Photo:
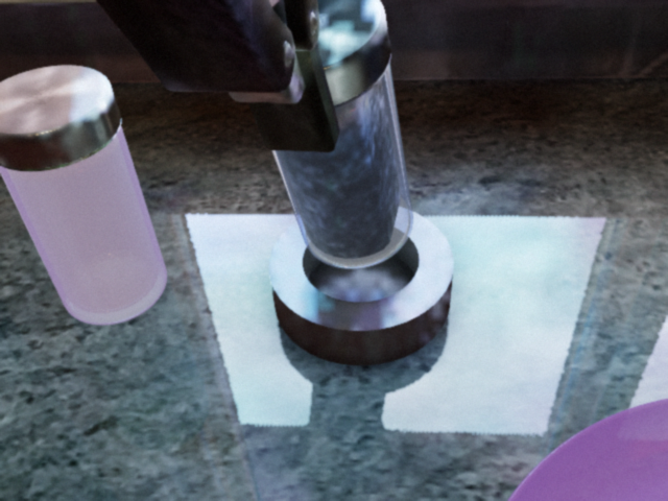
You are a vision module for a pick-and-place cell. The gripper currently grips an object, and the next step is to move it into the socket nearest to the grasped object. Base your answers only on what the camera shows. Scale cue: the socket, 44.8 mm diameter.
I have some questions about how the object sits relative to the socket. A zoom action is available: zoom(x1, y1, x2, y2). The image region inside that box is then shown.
zoom(240, 50, 560, 370)
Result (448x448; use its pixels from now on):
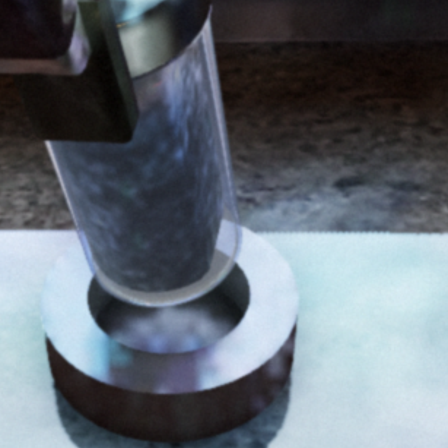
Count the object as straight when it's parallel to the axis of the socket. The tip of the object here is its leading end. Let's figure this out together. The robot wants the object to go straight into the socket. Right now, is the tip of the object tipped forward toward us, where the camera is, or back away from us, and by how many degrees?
Back away from us, 9 degrees.
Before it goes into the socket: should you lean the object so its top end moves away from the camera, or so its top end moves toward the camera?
away
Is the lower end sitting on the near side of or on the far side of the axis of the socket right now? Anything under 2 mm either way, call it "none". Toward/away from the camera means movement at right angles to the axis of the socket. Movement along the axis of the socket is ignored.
far side
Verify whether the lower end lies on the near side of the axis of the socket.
no
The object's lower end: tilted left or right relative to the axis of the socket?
right
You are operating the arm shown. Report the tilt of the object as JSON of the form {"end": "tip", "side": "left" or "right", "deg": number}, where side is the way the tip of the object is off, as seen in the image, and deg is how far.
{"end": "tip", "side": "right", "deg": 8}
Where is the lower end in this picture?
(165, 248)
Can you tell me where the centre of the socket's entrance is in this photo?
(168, 292)
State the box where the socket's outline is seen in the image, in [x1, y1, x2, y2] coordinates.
[87, 239, 250, 353]
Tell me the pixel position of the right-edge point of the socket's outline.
(250, 289)
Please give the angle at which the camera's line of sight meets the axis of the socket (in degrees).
46
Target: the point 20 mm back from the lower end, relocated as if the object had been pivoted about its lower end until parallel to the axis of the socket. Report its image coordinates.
(163, 191)
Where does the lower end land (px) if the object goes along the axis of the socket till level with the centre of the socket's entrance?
(166, 269)
